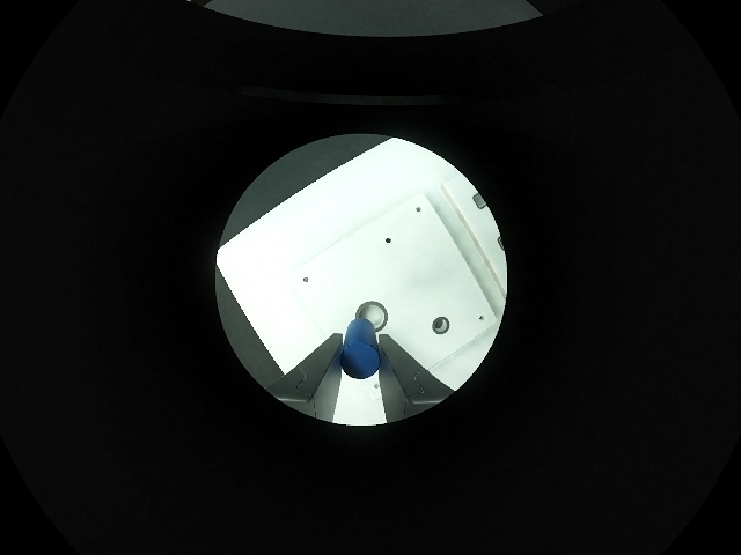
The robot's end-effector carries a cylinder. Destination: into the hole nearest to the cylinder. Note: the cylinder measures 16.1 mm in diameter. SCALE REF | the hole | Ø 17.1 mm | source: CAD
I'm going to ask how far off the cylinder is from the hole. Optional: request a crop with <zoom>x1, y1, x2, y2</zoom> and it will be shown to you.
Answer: <zoom>300, 260, 420, 380</zoom>
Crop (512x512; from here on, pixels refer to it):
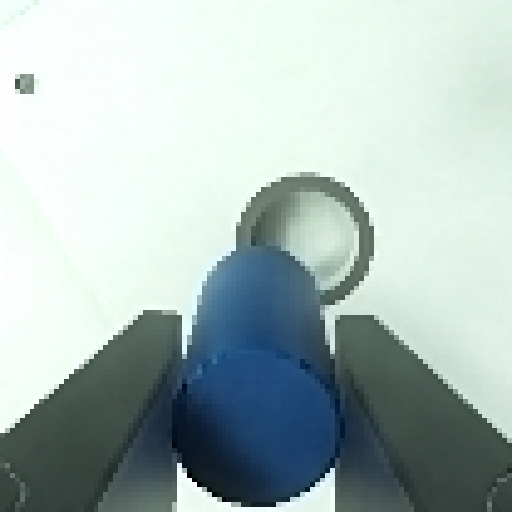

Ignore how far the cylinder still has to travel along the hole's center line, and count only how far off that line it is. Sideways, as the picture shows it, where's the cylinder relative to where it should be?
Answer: Too far left

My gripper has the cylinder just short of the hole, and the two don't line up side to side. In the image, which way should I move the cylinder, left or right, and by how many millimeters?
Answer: Right, 6.9 mm

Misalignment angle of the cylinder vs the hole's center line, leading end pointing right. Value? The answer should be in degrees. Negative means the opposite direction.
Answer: 0

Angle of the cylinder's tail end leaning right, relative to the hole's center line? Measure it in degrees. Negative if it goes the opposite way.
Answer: 0

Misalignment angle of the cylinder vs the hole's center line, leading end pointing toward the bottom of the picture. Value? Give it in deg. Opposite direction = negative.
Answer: -1

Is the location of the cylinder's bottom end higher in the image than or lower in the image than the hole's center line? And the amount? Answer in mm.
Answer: lower, 2.3 mm

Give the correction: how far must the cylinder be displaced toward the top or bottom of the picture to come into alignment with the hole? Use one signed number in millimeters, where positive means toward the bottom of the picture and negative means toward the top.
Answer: -2.3 mm

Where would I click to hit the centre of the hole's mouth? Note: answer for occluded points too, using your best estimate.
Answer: (305, 243)

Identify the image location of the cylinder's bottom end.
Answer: (260, 304)

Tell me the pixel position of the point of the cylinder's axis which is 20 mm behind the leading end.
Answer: (258, 345)

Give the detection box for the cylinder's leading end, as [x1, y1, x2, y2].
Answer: [199, 245, 320, 361]

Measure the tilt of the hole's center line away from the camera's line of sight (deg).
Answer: 11 deg

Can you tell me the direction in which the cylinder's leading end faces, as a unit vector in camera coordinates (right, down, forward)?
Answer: [-0.03, -0.05, 1.00]

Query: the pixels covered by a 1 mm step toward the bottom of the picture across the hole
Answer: 6.2

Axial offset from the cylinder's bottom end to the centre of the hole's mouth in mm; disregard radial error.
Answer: Hard to tell from nearly end-on: about 22 to 42 mm. A look from the side would settle it.

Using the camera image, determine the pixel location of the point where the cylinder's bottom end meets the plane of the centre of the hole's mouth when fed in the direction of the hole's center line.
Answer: (261, 257)

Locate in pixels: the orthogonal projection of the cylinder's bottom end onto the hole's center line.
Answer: (311, 286)

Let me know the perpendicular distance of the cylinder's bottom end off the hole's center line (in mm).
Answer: 7.3 mm
